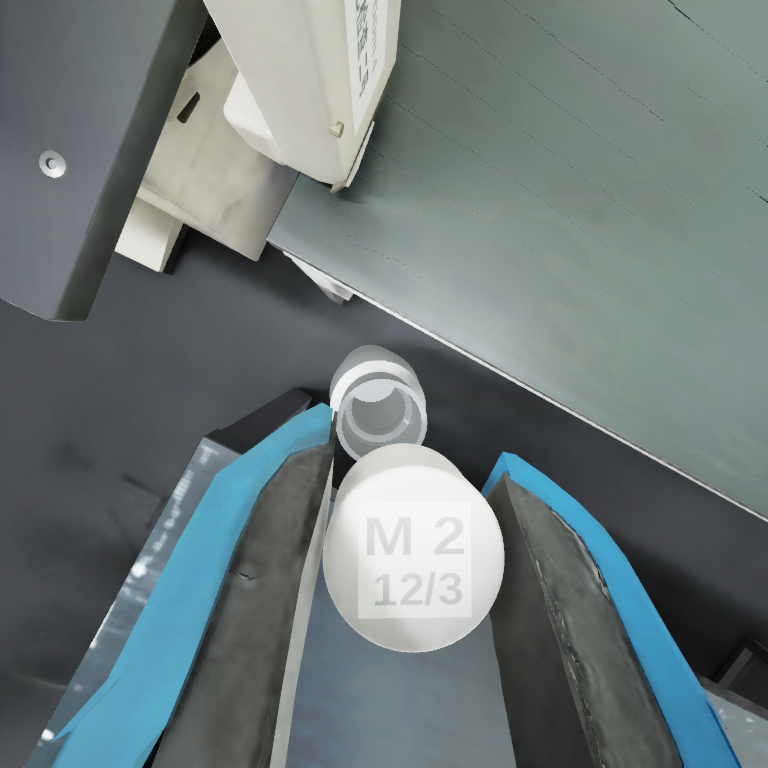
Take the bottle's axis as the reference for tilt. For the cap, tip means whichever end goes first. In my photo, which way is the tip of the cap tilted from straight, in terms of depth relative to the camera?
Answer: Away from the camera
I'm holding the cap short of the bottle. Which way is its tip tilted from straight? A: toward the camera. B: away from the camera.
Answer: B
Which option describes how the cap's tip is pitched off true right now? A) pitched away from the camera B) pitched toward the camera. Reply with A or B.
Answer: A
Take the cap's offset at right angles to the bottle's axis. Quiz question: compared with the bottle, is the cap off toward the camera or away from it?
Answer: Away from it
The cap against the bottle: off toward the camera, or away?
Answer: away
